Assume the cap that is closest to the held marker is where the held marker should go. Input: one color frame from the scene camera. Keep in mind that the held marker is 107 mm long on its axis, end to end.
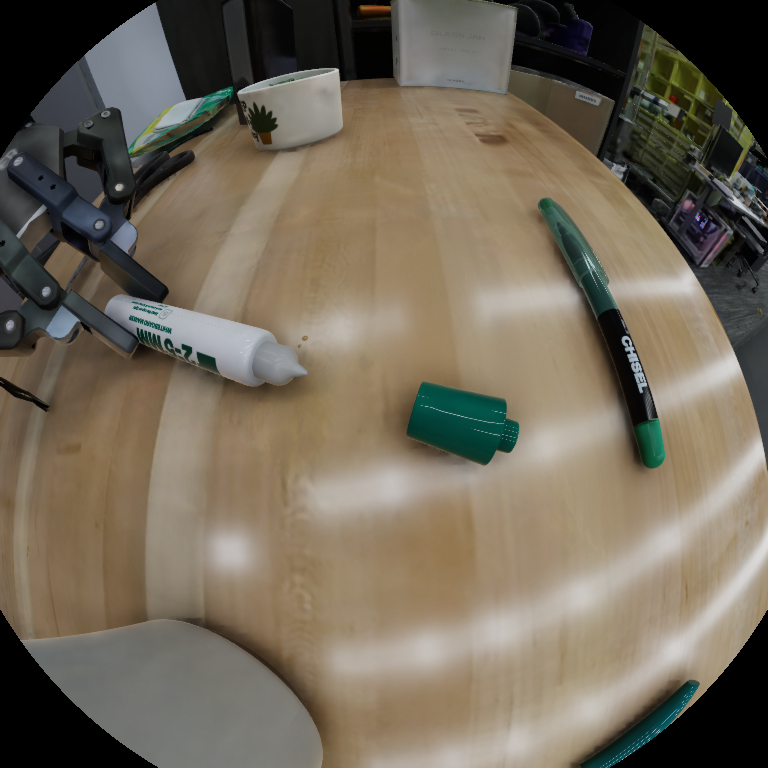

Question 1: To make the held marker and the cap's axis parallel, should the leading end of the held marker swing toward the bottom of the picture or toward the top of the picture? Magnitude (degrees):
0 degrees
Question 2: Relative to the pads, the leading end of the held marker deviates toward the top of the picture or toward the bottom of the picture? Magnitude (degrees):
1 degree down
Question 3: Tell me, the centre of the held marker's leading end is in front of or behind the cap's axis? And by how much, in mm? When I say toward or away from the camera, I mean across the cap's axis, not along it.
Unclear from this view: probably between 15 mm in front and 4 mm behind. I'd look again from closer, or from another side.
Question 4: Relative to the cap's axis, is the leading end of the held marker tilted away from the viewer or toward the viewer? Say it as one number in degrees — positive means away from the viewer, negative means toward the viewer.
0
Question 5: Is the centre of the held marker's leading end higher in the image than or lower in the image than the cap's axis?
higher
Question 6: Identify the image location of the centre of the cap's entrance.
(414, 408)
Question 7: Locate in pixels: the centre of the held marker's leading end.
(307, 373)
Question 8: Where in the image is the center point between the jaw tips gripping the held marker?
(147, 325)
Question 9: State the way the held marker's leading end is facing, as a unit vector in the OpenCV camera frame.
[0.95, 0.28, -0.17]
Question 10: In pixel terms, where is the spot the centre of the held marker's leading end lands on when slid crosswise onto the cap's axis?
(307, 376)
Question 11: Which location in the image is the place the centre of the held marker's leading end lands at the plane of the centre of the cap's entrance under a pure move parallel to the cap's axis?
(415, 406)
